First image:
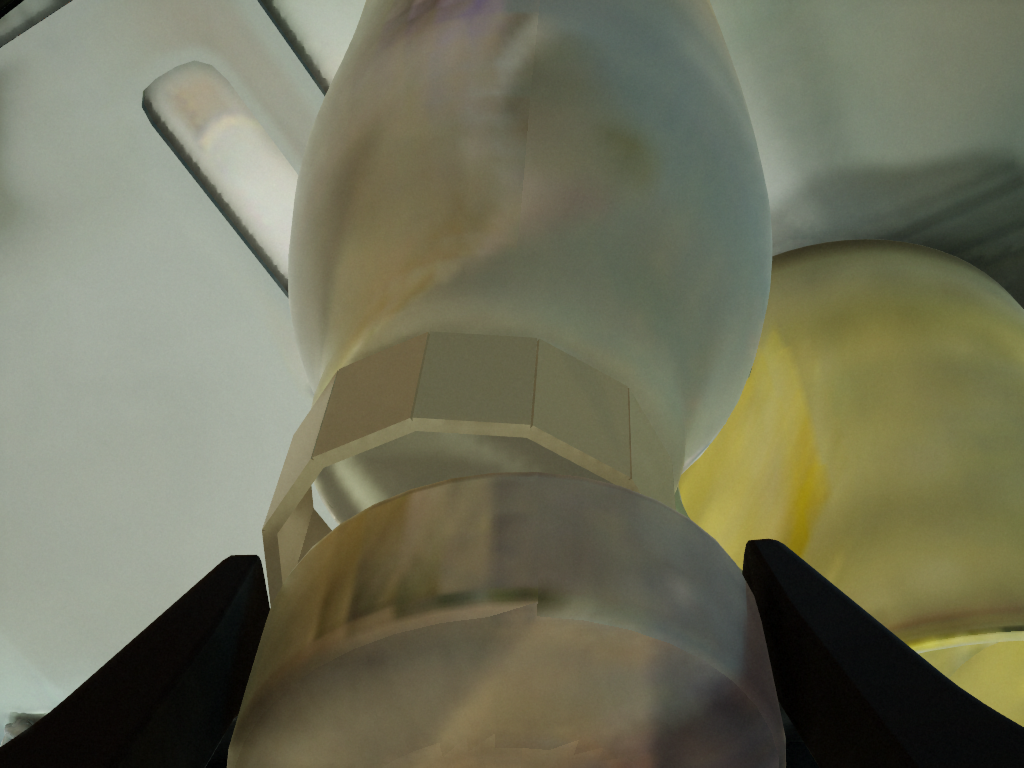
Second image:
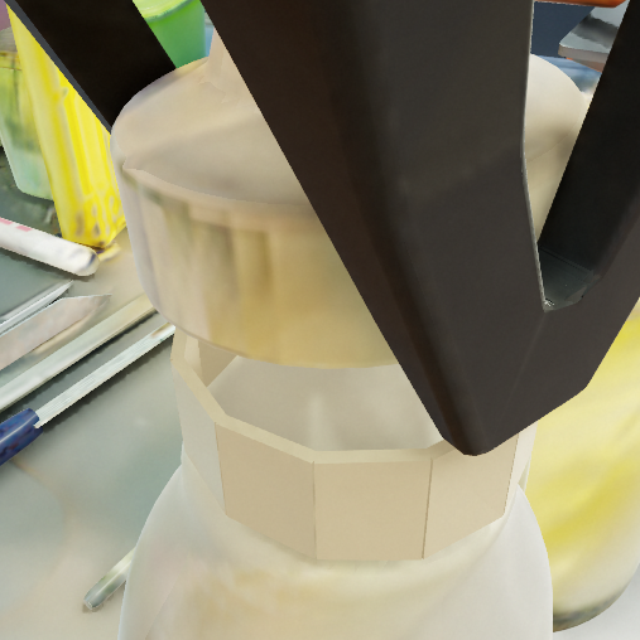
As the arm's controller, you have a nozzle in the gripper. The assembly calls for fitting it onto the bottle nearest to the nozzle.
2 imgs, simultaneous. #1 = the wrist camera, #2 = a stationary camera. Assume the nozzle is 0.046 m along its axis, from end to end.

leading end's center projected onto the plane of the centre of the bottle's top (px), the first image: (515, 600)
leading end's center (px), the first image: (511, 654)
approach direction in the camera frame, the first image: [0.06, -0.58, 0.81]
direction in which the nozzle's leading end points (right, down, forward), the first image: [-0.03, -0.52, 0.85]
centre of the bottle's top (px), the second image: (355, 322)
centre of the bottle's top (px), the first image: (468, 582)
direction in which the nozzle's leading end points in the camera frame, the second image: [0.15, 0.82, 0.55]
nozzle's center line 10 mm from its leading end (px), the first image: (514, 740)

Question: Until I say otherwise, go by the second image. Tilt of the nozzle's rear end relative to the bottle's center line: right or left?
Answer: left
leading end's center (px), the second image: (347, 244)

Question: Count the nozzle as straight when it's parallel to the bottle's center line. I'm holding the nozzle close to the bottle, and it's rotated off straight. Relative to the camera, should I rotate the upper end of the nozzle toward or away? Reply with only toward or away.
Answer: toward

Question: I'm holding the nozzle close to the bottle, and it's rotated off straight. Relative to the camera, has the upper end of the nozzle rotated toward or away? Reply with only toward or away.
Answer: away
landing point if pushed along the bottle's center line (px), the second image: (347, 295)

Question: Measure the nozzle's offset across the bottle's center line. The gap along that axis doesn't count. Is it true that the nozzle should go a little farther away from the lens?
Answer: No

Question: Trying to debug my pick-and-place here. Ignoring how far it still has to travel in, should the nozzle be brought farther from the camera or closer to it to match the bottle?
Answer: Closer
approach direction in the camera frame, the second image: [0.05, 0.81, 0.59]

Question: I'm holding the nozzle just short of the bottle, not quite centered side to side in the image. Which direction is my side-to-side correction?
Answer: Rightward.

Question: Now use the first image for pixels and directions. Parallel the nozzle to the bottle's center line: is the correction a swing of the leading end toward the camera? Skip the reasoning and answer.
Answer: yes
